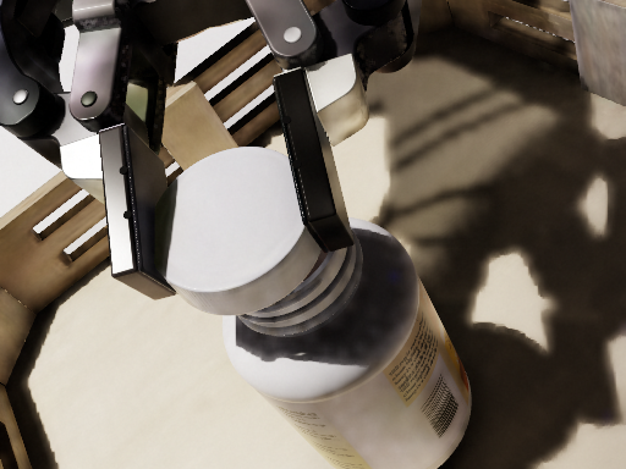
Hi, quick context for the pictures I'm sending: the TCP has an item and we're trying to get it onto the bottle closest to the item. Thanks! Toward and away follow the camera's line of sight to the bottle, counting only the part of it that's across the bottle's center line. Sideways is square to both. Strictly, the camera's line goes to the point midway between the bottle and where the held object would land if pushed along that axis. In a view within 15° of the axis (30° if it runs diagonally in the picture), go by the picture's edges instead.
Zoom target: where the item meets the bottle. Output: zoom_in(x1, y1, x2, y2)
zoom_in(100, 90, 380, 370)
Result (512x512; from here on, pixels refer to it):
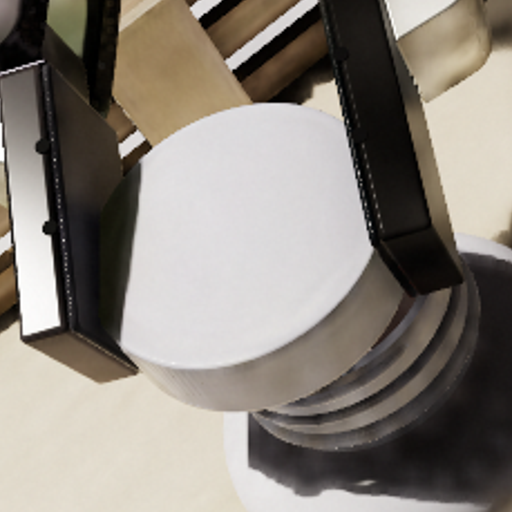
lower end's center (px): (264, 275)
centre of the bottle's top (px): (319, 281)
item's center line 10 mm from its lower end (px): (235, 232)
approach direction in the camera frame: [0.38, 0.60, 0.70]
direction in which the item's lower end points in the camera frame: [0.28, 0.54, 0.80]
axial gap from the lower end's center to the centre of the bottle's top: 5.8 mm
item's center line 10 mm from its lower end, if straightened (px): (228, 227)
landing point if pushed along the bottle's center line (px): (284, 300)

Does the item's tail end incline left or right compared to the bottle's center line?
right

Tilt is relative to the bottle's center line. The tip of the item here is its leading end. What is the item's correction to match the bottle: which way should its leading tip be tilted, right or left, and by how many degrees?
Right, 2 degrees

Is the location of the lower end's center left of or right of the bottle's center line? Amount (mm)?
left, 5.3 mm

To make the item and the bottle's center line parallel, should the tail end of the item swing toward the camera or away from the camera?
away

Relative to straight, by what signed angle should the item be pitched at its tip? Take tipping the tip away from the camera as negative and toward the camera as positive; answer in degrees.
+8°
